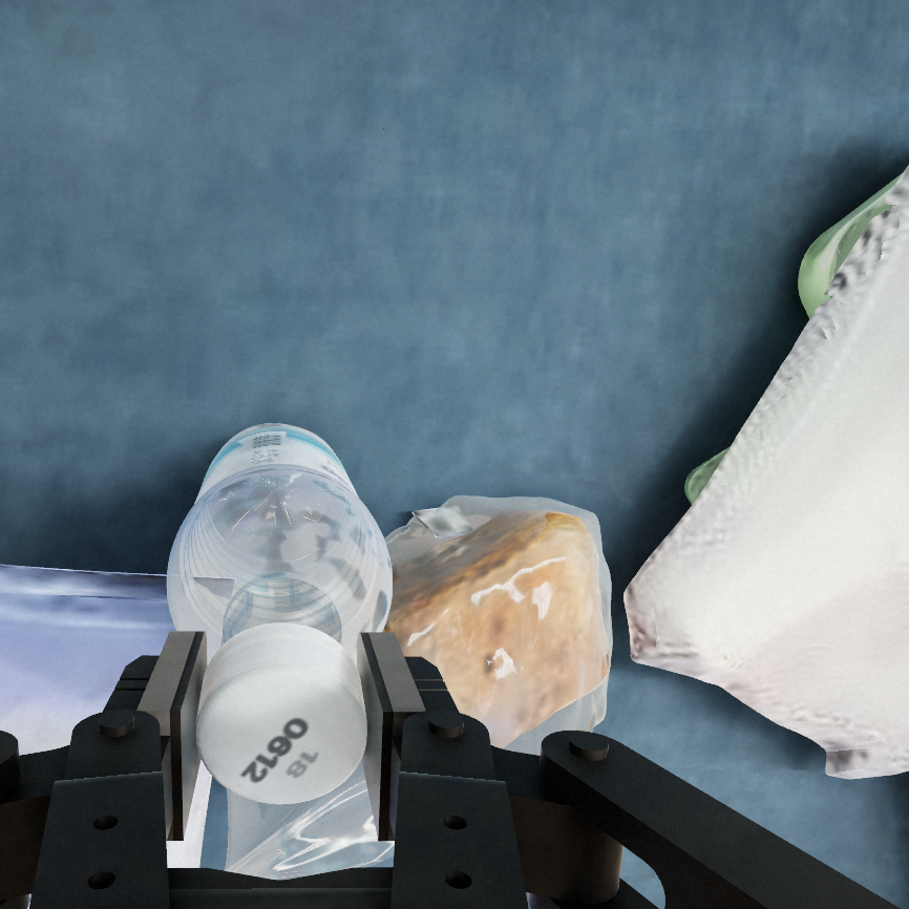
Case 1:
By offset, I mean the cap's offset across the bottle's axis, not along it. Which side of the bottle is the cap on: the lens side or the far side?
the far side
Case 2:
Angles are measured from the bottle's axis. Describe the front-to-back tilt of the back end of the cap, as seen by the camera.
Leaning away from the camera
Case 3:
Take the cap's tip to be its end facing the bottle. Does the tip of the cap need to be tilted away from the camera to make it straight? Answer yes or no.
yes
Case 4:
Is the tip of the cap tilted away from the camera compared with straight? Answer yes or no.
no
